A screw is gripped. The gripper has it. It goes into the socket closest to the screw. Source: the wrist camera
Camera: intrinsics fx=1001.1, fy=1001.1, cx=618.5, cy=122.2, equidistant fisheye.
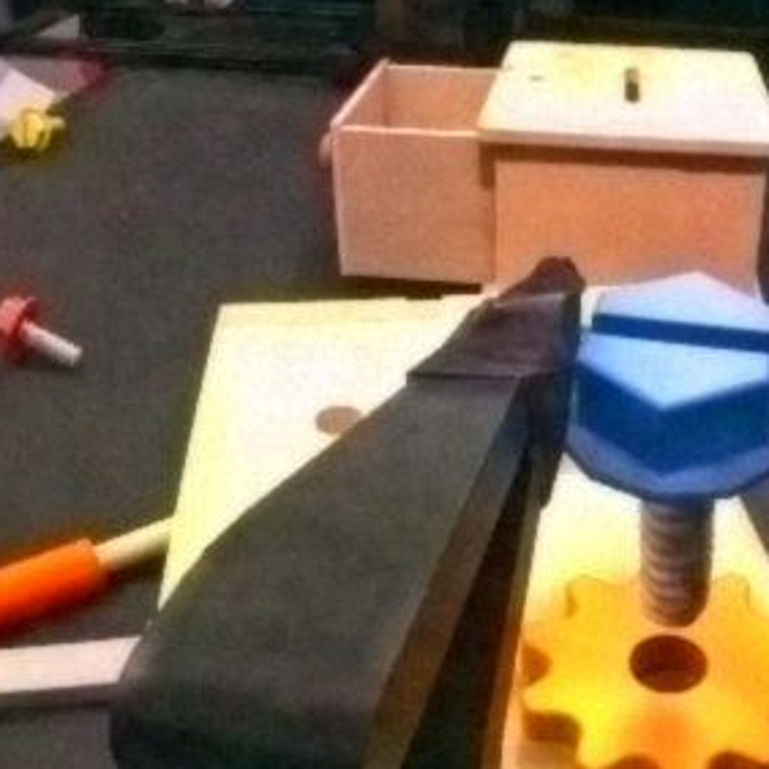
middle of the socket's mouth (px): (668, 663)
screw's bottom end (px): (674, 601)
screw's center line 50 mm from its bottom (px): (679, 384)
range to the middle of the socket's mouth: 18.3 cm
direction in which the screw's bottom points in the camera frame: [0.02, 0.88, 0.47]
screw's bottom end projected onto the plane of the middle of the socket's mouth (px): (666, 663)
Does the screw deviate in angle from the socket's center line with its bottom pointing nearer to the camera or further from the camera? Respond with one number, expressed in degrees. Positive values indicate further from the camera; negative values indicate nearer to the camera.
+8
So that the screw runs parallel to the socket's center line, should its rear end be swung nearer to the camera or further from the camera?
further
